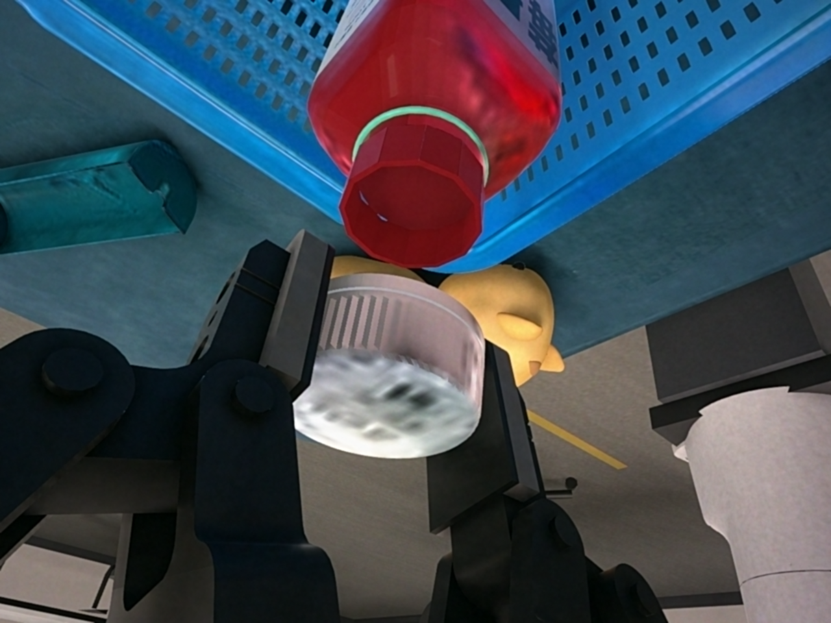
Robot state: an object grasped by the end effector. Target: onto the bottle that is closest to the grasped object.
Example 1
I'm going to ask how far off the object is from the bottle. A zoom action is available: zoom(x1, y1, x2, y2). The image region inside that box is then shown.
zoom(160, 160, 550, 550)
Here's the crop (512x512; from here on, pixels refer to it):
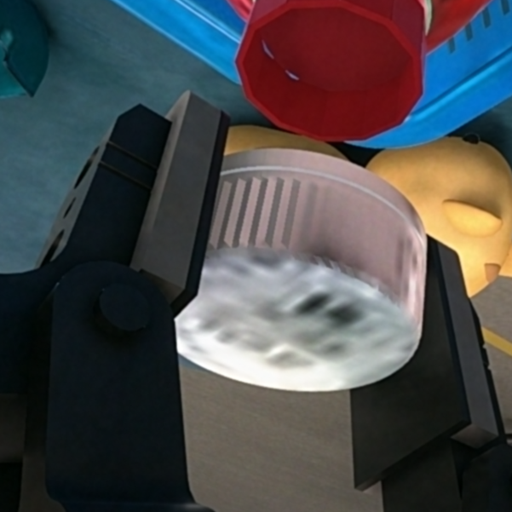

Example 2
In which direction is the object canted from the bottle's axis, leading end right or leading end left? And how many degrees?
left, 0.6°

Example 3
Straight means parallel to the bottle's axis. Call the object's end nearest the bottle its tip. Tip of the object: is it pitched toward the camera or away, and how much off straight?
Away, 1.7°

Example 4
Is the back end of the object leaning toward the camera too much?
Yes

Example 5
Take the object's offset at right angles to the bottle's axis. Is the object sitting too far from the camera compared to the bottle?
Yes

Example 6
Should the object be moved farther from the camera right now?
No

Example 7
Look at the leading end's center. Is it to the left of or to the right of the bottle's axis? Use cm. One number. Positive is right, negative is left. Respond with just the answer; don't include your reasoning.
-0.03
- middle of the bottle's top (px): (329, 77)
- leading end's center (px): (296, 238)
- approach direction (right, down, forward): [0.12, -0.78, 0.61]
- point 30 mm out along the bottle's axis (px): (304, 210)
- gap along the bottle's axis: 3.31 cm
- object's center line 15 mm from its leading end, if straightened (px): (280, 324)
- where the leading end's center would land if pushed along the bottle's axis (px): (324, 90)
